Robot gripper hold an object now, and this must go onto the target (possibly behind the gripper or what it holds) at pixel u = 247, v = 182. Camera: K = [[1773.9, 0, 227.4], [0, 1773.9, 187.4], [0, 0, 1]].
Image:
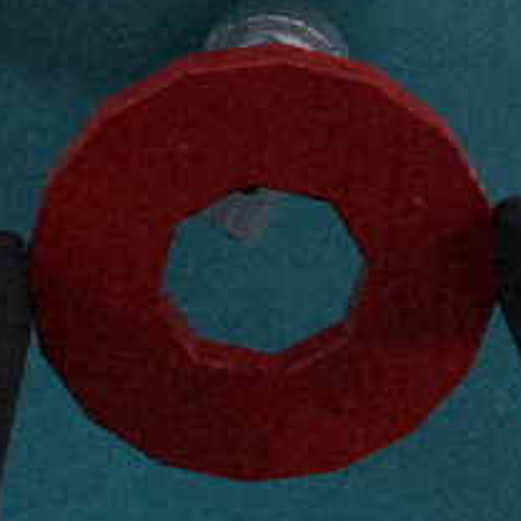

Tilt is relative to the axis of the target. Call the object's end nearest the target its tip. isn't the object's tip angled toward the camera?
yes

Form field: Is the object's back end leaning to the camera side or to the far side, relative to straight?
The back end leans 5° to the far side.

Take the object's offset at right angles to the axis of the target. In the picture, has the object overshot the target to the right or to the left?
It has overshot to the right.

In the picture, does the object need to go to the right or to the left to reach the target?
It needs to go to the left.

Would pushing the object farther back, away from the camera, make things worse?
No

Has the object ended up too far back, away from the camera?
No

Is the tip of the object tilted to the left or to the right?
The tip is tilted to the left.

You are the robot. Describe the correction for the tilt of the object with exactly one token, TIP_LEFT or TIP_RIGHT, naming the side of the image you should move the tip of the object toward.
TIP_RIGHT
